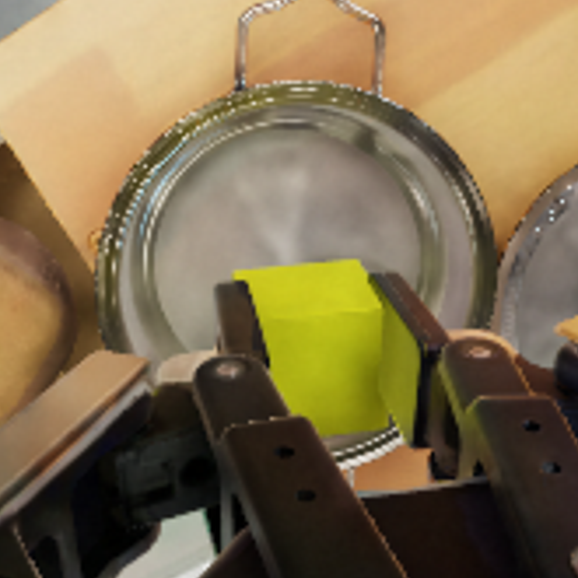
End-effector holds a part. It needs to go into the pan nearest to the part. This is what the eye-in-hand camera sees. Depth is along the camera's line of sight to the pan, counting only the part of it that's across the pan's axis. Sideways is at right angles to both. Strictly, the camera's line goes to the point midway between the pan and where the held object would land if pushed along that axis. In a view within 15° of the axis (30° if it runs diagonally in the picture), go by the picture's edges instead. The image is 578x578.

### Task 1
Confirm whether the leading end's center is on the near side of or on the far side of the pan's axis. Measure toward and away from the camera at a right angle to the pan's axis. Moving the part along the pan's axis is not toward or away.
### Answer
Far side
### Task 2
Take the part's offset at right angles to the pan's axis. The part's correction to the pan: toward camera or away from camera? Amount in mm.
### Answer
Toward camera, 3.5 mm.
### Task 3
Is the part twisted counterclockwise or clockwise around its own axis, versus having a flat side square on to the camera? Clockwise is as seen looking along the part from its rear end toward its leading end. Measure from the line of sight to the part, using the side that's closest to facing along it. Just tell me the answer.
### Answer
Clockwise
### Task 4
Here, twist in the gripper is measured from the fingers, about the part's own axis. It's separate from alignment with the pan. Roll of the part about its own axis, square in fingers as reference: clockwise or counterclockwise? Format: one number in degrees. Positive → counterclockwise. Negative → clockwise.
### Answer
2
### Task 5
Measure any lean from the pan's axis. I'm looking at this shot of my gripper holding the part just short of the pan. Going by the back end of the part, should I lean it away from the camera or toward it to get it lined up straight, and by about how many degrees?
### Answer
Toward the camera, 10°
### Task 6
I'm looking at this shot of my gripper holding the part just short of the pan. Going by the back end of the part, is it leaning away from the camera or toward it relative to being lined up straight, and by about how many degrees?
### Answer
Away from the camera, 10°
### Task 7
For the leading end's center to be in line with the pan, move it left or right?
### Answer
Right
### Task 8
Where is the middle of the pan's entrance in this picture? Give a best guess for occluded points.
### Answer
(302, 290)
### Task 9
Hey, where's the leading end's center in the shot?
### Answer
(298, 321)
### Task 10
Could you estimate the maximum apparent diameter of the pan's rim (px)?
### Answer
393
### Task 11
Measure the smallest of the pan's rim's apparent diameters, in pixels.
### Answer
377
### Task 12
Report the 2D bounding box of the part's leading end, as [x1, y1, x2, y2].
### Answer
[231, 257, 359, 382]
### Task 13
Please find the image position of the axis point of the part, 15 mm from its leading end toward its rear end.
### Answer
(309, 352)
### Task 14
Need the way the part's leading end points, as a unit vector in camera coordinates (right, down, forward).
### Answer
[-0.04, -0.36, 0.93]
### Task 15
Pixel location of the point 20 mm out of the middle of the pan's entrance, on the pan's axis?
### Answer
(314, 311)
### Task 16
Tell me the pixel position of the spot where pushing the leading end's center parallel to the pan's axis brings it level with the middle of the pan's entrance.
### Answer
(293, 310)
